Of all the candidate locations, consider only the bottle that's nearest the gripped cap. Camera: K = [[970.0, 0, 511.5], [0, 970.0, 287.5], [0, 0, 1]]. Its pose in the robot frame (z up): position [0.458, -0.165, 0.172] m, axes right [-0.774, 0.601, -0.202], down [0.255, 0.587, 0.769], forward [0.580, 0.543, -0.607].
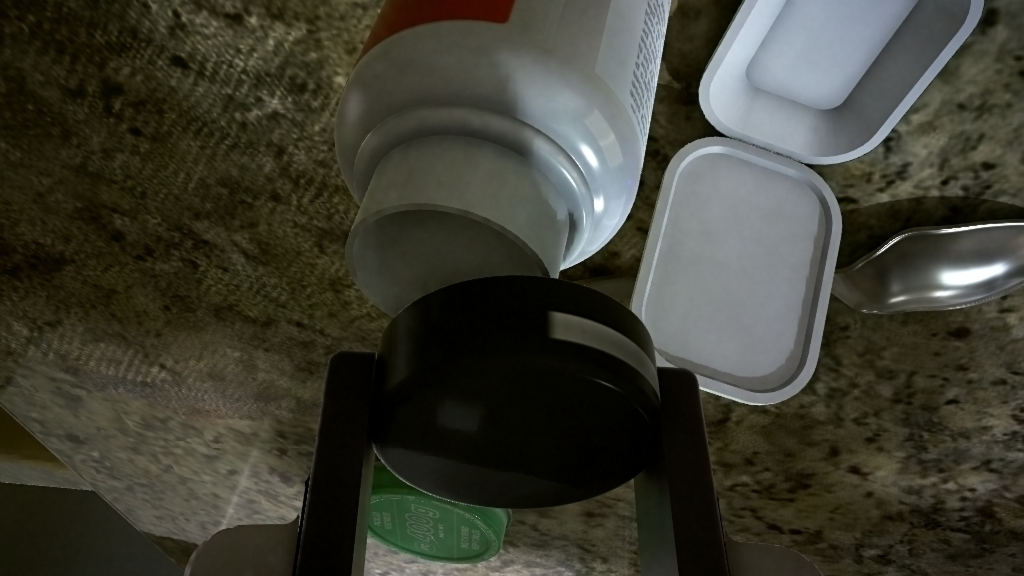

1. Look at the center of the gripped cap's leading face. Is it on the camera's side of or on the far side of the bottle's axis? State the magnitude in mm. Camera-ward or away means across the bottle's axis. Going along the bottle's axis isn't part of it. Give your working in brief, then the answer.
Leading end at (516, 360), bottle at (448, 278)
Gap along the axis ≈ 8.7 mm
Pushed straight on, it lands at (527, 313)
Its miss has a component of 12.5 px away from the camera
Scale that way ≈ 4.0 px/mm
Offset = 12.5 / 4.0 = 3.1 mm
Final answer: Far side, 3.1 mm

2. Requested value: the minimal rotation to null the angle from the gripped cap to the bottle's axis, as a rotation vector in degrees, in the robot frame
[6, 9, 0]

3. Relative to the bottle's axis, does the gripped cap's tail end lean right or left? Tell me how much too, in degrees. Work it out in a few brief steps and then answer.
Leading end at (516, 360)
10 mm back along its center line: (516, 420)
If it were straight, that would be at (501, 419)
The difference has a component of 13.9 px right
At about 7.21 px/mm, that's 13.9 / 7.21 = 1.9 mm
Its tail end leans asin(1.9 / 10) = 11° that way, so its leading end points left
Final answer: Right, 11°

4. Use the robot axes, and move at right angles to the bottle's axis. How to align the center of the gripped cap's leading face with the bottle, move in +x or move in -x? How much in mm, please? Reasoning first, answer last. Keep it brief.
Move right ≈ -12.8 mm, along [-0.66, 0.75, 0.00]
Move away from the camera ≈ -3.1 mm, along [0.75, 0.66, 0.00]
x: -12.8 × -0.66 + -3.1 × 0.75 = 6.1 mm
Final answer: +x, 6.1 mm

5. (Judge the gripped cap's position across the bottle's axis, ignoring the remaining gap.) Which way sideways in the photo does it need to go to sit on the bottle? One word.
left

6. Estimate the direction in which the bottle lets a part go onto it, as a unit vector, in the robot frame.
[0.00, 0.00, -1.00]
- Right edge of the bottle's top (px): (552, 307)
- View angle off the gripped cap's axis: 55°
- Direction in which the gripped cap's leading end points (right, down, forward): [0.00, -0.78, 0.63]
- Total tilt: 11°
